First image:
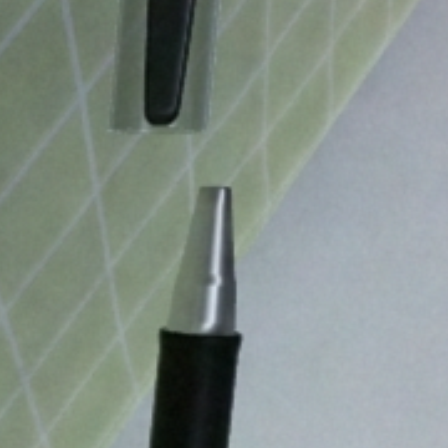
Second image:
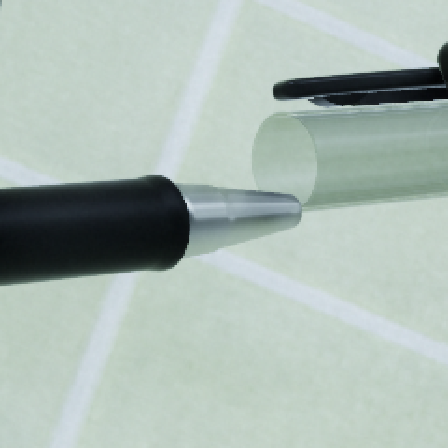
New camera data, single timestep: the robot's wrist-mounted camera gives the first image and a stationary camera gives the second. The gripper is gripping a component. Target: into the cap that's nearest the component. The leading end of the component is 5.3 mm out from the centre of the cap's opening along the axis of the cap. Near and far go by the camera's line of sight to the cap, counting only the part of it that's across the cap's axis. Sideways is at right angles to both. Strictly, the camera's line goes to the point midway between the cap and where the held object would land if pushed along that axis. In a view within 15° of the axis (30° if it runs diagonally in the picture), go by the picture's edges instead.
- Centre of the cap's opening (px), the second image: (284, 163)
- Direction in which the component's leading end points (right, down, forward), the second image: [0.72, -0.11, 0.69]
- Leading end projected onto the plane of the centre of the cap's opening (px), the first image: (220, 134)
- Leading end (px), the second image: (292, 211)
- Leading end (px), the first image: (215, 186)
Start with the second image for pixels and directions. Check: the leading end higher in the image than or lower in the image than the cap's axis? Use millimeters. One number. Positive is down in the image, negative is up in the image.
4.5
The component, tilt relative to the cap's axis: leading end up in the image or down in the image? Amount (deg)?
1° down
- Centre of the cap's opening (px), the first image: (157, 131)
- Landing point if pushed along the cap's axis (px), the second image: (335, 206)
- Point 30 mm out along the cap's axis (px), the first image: (131, 417)
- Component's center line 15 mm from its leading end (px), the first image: (200, 327)
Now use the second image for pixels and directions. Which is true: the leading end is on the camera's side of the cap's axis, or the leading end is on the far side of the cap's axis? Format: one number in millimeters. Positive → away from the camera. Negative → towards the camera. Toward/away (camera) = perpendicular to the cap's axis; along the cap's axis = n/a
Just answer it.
-6.6
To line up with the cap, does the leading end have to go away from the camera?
Yes
